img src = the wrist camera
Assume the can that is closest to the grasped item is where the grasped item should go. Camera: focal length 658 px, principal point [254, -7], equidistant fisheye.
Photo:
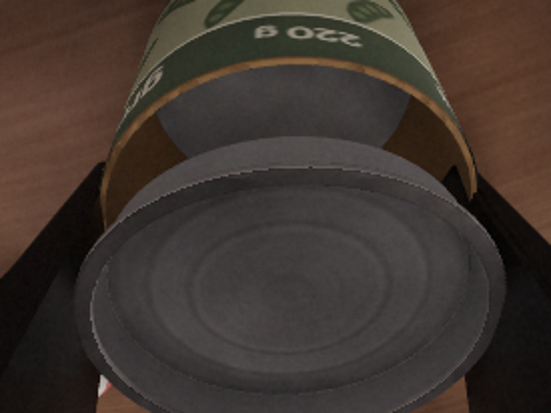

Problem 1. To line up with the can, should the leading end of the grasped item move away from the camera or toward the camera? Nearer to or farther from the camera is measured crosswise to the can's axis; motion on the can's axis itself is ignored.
Toward
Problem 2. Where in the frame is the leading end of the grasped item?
[289, 285]
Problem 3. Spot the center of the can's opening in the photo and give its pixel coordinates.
[291, 227]
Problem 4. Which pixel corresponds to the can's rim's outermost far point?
[298, 341]
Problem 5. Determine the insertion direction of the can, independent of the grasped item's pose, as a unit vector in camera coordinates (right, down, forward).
[0.00, -0.37, 0.93]
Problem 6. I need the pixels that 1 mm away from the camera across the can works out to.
4.5
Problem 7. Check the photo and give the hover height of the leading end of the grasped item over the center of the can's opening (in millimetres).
8.4 mm
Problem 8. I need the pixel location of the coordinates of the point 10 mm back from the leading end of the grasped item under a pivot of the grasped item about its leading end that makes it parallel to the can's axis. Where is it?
[292, 333]
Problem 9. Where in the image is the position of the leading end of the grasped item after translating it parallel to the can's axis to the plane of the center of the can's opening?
[287, 249]
